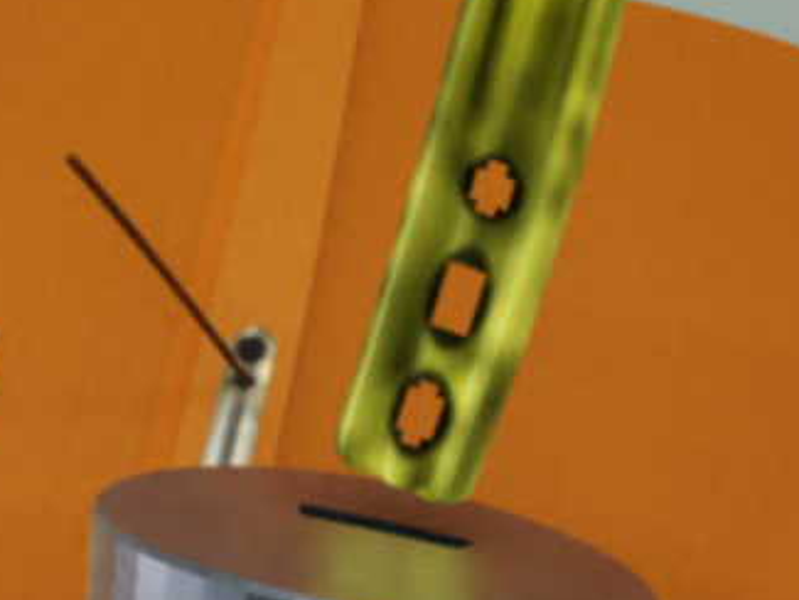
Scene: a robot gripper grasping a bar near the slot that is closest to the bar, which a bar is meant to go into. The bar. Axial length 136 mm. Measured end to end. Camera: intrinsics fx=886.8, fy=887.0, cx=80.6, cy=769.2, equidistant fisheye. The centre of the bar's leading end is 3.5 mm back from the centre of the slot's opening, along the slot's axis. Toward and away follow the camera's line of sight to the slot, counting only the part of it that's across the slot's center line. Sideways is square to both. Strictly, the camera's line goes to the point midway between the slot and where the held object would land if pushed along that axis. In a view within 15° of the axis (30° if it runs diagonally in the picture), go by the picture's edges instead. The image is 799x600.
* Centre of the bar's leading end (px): [394, 485]
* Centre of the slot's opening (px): [383, 526]
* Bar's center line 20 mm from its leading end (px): [464, 277]
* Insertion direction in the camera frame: [-0.05, 0.86, 0.50]
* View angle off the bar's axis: 79°
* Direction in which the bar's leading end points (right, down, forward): [-0.21, 0.79, 0.57]
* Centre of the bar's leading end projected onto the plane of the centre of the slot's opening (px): [388, 522]
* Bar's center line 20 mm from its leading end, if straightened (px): [422, 266]
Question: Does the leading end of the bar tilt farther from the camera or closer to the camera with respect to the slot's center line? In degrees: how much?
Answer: 2° farther
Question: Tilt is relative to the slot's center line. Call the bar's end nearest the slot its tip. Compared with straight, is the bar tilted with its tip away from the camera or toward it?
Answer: It's tilted with its tip away from the camera.
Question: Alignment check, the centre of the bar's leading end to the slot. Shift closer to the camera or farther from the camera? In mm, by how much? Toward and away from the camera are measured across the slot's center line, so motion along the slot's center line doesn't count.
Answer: 2 mm closer
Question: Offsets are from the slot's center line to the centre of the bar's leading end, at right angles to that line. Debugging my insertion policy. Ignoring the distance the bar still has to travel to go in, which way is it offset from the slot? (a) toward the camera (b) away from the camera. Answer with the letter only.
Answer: b
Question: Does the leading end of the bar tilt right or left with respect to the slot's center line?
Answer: Left
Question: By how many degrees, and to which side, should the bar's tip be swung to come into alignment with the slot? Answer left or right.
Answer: 11 degrees, right
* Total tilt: 11°
